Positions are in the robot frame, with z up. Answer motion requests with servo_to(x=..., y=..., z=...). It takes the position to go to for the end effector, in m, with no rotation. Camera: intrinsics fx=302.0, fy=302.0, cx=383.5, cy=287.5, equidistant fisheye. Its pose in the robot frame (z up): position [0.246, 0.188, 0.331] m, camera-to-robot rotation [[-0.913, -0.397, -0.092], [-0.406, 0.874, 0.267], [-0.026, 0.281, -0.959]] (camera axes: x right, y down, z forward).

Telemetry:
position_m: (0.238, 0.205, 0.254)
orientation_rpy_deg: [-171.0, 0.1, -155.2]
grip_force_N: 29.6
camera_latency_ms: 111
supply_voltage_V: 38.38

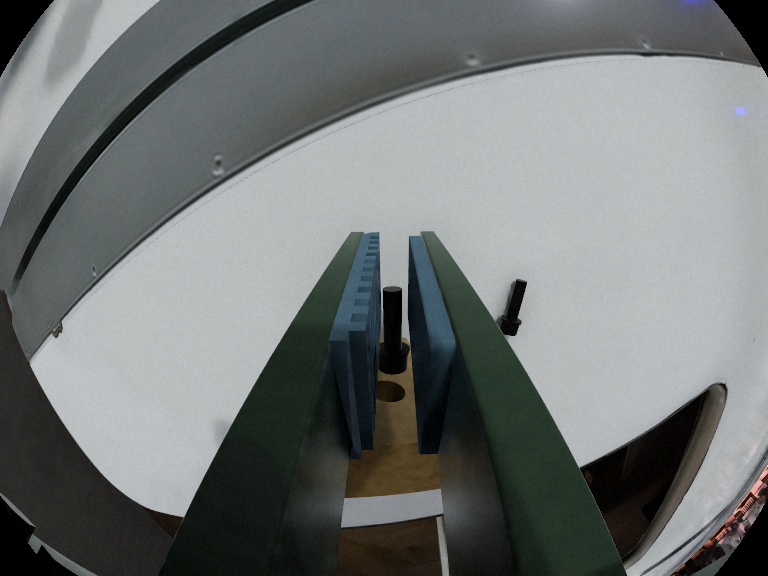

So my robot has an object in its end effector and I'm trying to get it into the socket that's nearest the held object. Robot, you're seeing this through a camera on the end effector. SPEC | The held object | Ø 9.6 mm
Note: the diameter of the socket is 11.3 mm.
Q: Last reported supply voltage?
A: 38.38 V
